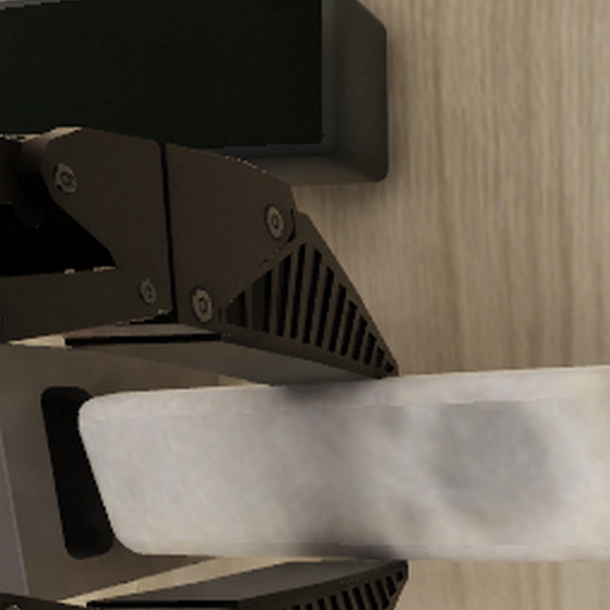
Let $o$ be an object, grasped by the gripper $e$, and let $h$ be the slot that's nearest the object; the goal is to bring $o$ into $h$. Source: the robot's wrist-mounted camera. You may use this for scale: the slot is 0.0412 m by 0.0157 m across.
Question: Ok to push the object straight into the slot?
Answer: No. Swing the object's tail end 12° further from the camera, pivoting on its leading end. Roll it 10° clockwise, as seen from its tail end. Move the object 5.4 mm nearer to the camera. Then slide it straight in.
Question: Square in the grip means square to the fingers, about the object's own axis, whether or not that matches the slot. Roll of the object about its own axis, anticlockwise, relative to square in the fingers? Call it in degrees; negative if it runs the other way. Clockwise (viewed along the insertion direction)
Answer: 15
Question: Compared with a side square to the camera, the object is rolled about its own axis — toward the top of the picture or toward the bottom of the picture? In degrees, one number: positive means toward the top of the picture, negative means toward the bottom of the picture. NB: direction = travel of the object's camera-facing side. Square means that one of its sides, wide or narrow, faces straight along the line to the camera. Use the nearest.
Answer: -14
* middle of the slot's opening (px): (79, 473)
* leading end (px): (112, 473)
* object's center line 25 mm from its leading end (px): (189, 472)
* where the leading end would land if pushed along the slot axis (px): (96, 474)
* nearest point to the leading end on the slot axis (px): (94, 472)
